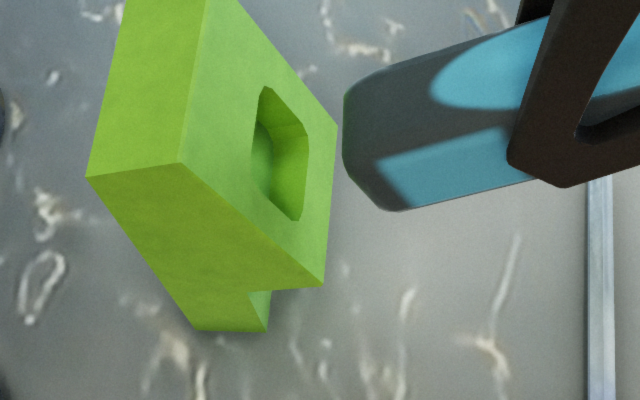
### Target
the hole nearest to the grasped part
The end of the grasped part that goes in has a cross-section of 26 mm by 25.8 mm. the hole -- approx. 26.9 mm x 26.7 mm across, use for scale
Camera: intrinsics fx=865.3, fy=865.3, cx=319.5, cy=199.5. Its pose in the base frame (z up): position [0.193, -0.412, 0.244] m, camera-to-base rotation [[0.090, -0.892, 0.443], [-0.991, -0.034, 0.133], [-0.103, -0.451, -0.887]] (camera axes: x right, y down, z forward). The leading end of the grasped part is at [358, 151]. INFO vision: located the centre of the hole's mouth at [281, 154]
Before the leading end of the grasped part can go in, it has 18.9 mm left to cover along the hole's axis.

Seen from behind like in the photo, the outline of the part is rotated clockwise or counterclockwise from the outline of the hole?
clockwise

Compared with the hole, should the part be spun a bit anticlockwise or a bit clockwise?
anticlockwise

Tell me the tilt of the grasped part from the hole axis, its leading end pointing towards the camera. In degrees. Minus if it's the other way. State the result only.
-1
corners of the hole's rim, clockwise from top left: [261, 76], [311, 133], [300, 229], [247, 179]
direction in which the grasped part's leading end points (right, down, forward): [-0.87, 0.23, 0.43]

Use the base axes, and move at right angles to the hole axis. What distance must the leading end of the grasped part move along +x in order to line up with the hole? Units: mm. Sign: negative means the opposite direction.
+1

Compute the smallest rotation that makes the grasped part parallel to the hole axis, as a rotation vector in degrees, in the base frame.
[4, -2, -5]
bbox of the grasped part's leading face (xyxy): [335, 85, 379, 217]

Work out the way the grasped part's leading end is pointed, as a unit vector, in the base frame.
[-0.09, 0.92, -0.39]
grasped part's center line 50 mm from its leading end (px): [577, 90]

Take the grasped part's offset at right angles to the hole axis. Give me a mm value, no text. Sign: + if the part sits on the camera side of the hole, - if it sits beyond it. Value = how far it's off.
-1

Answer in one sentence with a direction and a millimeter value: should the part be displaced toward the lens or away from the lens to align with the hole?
It should be displaced 1 mm toward the lens.
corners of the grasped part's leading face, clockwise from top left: [338, 85], [379, 136], [379, 217], [335, 170]

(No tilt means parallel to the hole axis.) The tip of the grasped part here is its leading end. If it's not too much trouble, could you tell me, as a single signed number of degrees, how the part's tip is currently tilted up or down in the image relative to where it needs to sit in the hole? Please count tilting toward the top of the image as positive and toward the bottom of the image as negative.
-7°

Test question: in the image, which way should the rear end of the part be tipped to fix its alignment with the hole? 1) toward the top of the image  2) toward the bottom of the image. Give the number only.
2

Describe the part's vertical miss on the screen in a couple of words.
Too far down

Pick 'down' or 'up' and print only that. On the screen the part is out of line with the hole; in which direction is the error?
down
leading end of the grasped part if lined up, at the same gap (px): [355, 143]

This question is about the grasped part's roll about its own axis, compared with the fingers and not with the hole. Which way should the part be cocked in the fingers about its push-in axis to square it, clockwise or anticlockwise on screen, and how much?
clockwise, 12°

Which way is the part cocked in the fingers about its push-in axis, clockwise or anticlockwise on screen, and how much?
anticlockwise, 12°
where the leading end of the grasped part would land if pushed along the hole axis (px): [285, 162]
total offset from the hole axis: 2 mm
